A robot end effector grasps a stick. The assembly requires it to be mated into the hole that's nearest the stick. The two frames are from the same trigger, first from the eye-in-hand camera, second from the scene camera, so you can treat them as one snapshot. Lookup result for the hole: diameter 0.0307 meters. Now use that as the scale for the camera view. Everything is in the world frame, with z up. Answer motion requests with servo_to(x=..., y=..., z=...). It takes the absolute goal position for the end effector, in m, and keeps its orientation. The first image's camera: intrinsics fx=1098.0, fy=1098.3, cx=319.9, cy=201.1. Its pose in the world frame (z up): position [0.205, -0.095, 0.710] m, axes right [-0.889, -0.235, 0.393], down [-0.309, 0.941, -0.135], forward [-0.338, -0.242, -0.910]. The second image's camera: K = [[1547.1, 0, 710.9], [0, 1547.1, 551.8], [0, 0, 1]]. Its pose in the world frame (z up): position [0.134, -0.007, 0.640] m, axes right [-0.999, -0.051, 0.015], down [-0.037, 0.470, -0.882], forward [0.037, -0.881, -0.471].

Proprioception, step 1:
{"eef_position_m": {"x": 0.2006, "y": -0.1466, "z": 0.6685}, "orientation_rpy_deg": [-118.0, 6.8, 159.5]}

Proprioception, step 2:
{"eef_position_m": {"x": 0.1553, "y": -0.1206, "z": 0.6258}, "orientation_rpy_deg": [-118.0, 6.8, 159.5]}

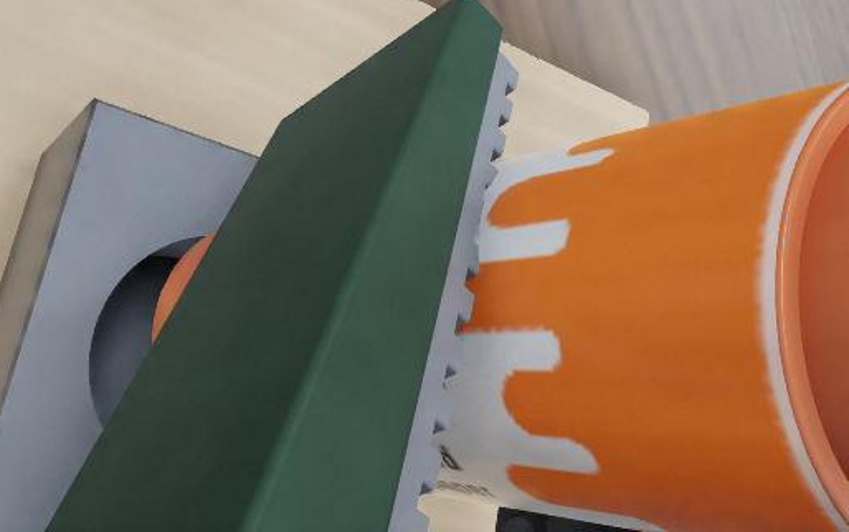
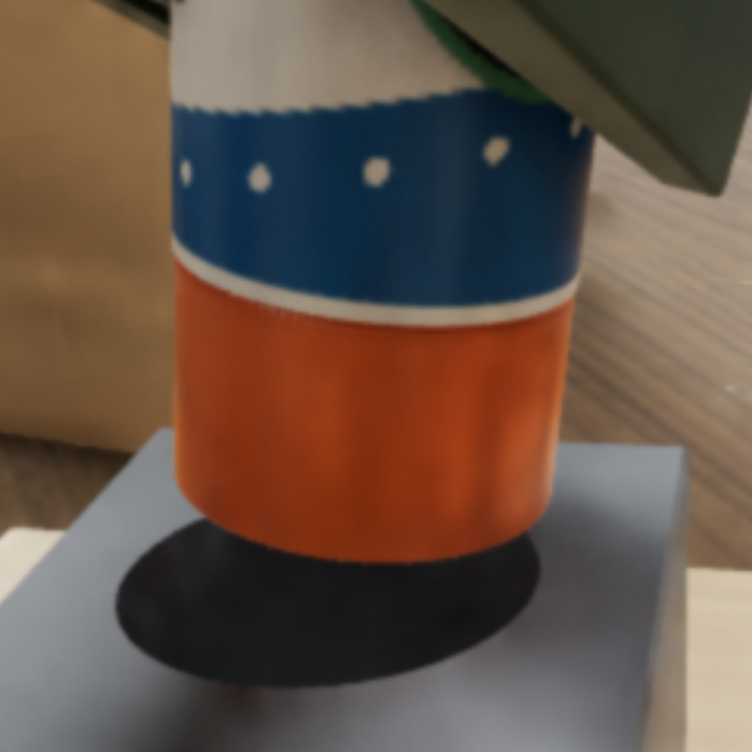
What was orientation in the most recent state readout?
[-118.0, 6.8, 159.5]

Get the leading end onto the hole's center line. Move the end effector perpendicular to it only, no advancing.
servo_to(x=0.1576, y=-0.1171, z=0.6258)
